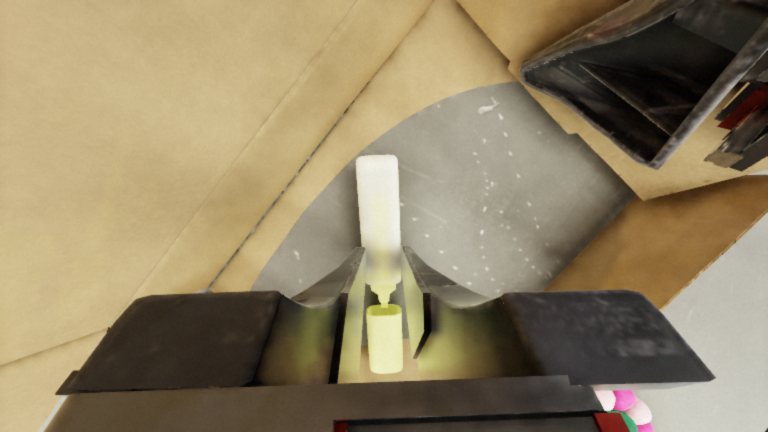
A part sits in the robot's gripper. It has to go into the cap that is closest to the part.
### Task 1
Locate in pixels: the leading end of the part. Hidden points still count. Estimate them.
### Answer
(384, 307)
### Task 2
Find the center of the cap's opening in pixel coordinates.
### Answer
(383, 309)
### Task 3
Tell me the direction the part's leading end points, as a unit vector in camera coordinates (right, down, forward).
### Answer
[0.04, 0.94, 0.33]
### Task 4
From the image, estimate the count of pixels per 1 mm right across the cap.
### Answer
1.5
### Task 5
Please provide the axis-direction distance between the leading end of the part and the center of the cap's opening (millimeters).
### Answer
2 mm
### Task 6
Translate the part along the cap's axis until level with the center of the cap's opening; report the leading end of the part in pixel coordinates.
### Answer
(384, 309)
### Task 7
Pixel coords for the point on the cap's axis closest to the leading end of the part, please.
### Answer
(383, 307)
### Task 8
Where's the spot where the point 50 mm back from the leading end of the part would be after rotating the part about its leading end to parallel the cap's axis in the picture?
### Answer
(381, 234)
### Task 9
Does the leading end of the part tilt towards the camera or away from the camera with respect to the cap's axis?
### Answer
away
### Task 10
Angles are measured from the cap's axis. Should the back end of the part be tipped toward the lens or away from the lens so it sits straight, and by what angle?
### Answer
Away from the lens, 13°
